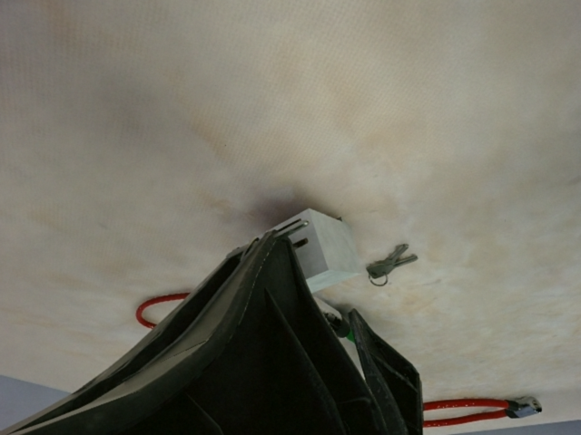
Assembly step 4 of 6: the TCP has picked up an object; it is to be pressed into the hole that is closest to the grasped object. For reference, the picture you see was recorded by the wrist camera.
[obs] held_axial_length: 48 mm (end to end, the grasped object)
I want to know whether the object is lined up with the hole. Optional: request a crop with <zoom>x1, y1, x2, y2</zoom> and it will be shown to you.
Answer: <zoom>200, 180, 340, 320</zoom>
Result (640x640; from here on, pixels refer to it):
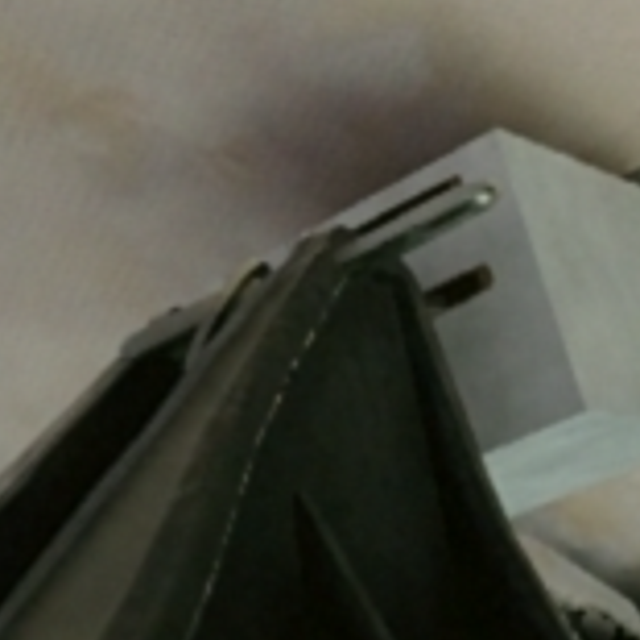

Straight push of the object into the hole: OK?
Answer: No. Swing the object's back end 5.1° up in the image and 3.6° farther from the camera, pivoting on its leading end. Move the object 3 mm farther from the camera. Then slide it straight in.
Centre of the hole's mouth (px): (418, 309)
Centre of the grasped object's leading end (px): (434, 311)
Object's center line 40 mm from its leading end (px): (218, 308)
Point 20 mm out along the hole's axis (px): (315, 289)
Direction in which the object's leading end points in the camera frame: [0.52, 0.09, 0.85]
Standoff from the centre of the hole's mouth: 1 mm
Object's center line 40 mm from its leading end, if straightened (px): (205, 266)
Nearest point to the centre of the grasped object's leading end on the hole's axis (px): (413, 308)
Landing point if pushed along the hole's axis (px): (439, 312)
